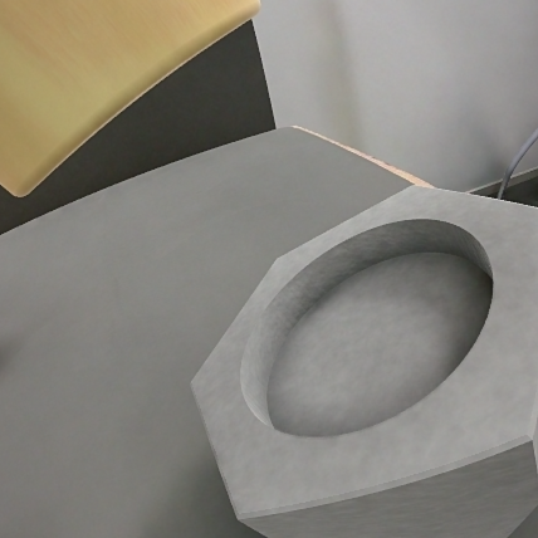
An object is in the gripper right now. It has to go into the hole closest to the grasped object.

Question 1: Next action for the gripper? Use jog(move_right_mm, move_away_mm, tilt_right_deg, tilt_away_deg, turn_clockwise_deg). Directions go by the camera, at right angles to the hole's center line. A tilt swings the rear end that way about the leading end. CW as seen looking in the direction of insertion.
jog(8.2, -3.2, -2, 5, 0)
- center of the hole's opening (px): [354, 310]
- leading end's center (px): [136, 98]
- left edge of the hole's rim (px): [241, 390]
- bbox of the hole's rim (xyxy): [240, 219, 493, 437]
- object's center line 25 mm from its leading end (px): [56, 4]
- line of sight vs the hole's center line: 54°
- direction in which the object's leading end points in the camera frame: [0.57, 0.66, 0.49]
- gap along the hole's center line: 6.37 cm
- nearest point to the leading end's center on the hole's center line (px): [170, 69]
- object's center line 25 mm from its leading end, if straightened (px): [56, 9]
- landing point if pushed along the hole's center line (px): [321, 324]
